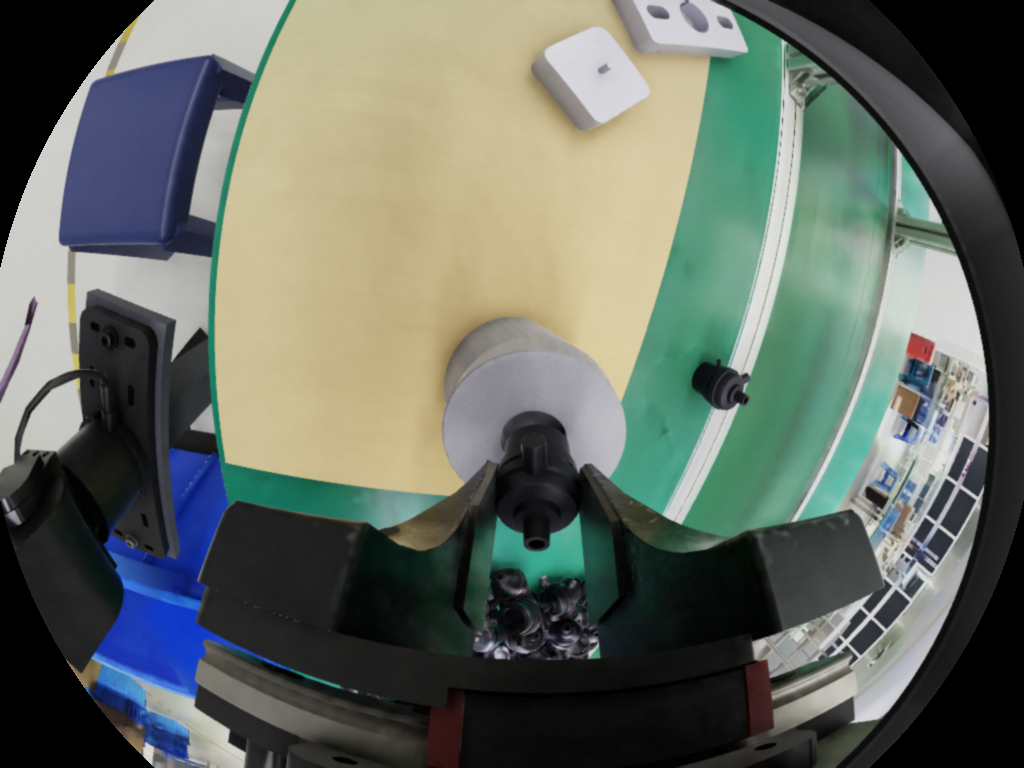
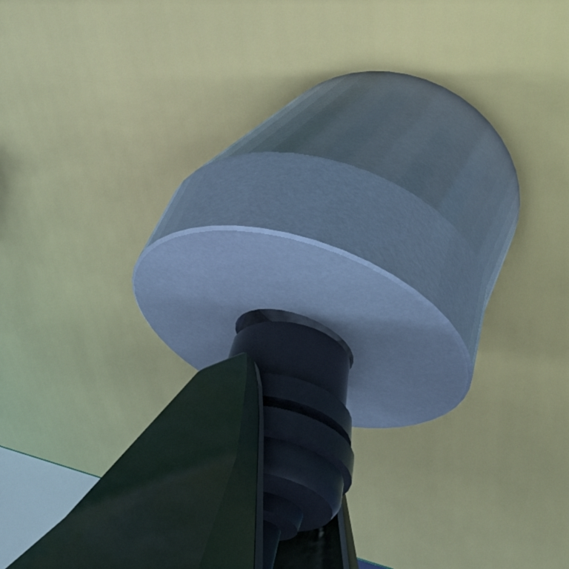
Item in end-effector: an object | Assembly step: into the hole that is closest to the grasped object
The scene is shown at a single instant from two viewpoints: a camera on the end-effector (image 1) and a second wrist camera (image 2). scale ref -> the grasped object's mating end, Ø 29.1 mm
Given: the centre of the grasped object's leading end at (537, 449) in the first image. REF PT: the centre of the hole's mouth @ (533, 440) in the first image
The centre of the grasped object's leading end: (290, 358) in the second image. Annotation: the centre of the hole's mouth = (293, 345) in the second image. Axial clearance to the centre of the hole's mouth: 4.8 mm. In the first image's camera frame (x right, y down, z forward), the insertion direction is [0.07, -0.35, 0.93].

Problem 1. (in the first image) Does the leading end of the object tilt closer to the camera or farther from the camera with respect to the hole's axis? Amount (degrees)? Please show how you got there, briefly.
If it were straight, the object would be seen about 31° from end-on
It's seen about 41° from end-on
Its back end leans 41 - 31 = 10° farther from the camera, so its leading end points closer to the camera
=> 10° closer
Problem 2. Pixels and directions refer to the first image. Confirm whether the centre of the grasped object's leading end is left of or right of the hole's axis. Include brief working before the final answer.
Leading end at (537, 449), hole at (533, 440)
Gap along the axis ≈ 4.8 mm
Pushed straight in, it lands at (537, 444)
Its miss has a component of 4.0 px right
Scale that way ≈ 2.2 px/mm
Offset = 4.0 / 2.2 = 1.8 mm
=> right
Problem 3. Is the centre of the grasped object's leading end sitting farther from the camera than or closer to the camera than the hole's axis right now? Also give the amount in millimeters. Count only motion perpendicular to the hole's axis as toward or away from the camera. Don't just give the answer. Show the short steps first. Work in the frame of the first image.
The first image: leading end at (537, 449), hole at (533, 440)
The second image: leading end at (290, 358), hole at (293, 345)
Let g be the gap along the axis, d the offset away from the first image's camera, and s the offset to the right in the first image
s ≈ 1.8 mm
In the first image it looks 3.9 mm out along the axis: 0.49 g + 0.87 d - 0.01 s = 3.9
In the second image it looks 3.1 mm out along the axis: 0.88 g - 0.29 d - 0.36 s = 3.1
Solving: g = 4.8 mm, d = 1.8 mm
=> 1.8 mm farther
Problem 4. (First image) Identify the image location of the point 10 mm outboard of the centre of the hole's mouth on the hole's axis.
(533, 452)
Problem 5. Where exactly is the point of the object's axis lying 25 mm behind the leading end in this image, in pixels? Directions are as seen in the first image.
(537, 491)
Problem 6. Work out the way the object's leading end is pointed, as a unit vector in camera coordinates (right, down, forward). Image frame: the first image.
[0.06, -0.50, 0.86]
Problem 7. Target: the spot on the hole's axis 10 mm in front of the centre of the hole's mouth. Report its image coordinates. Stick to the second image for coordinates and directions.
(280, 380)
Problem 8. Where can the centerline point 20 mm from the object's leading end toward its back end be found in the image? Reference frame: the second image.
(274, 433)
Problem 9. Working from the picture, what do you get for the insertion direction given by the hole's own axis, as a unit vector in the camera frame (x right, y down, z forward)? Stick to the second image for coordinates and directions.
[0.31, -0.79, 0.54]
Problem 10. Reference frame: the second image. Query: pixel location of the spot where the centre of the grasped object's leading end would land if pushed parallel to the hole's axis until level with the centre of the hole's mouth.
(296, 341)
